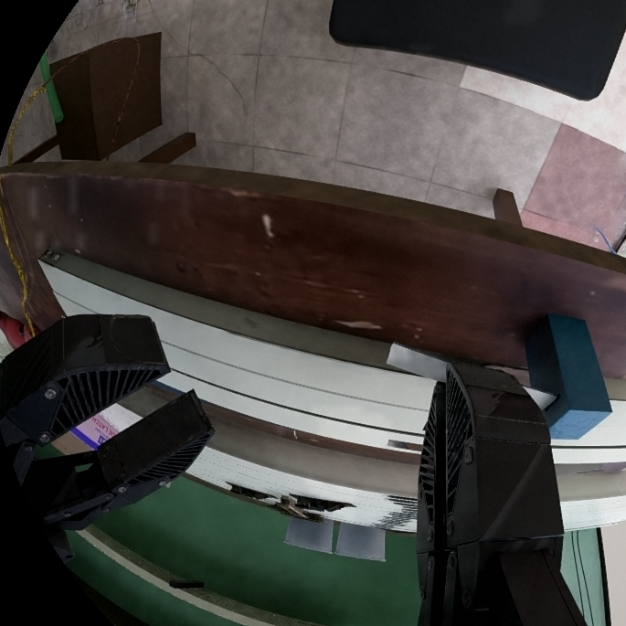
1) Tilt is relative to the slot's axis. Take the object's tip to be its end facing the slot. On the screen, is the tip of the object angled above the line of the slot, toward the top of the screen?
No

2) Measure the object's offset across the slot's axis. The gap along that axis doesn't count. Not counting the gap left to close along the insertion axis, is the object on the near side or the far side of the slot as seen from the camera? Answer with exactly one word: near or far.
near

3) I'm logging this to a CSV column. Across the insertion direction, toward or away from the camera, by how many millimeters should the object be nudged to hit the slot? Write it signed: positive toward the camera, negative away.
-1.7
